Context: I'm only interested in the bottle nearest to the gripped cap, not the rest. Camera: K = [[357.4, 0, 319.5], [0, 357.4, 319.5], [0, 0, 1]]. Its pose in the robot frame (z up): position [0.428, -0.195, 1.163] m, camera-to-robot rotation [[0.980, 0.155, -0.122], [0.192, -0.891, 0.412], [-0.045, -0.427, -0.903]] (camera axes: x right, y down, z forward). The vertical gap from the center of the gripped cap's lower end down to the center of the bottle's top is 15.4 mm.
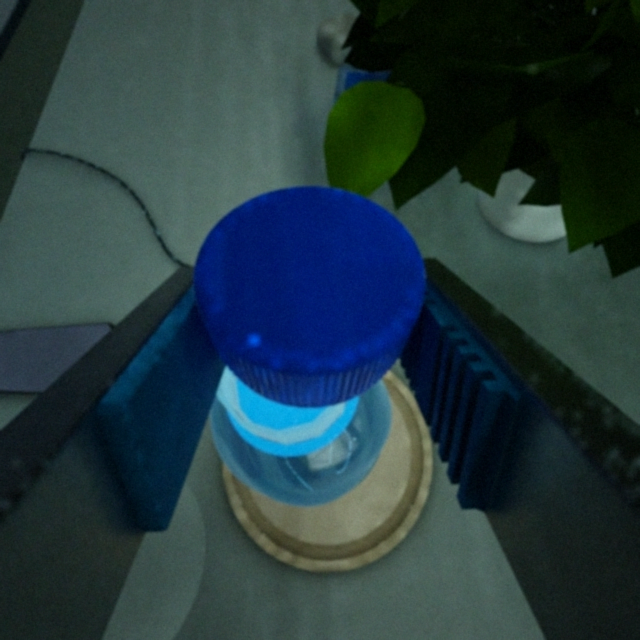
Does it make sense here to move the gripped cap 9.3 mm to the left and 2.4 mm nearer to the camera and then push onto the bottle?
No. Tilt the gripped cap's back end 5° to the left and 3° nearer to the camera, pivoting on its leading end. Then make that move, and guide it straight on.
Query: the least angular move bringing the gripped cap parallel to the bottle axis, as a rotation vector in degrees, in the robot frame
[5, -3, 0]
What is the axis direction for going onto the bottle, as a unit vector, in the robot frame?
[0.00, 0.00, -1.00]
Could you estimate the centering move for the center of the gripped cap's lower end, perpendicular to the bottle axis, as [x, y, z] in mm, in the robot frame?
[-7.1, -6.4, 0.0]
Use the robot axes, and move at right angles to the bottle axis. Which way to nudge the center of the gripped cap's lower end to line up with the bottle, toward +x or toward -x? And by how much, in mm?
7.1 mm -x
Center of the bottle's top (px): [282, 363]
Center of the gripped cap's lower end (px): [310, 319]
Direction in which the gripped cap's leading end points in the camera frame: [-0.02, 0.50, 0.87]
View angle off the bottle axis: 20°
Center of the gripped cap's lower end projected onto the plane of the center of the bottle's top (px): [314, 344]
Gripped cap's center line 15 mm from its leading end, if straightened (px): [304, 285]
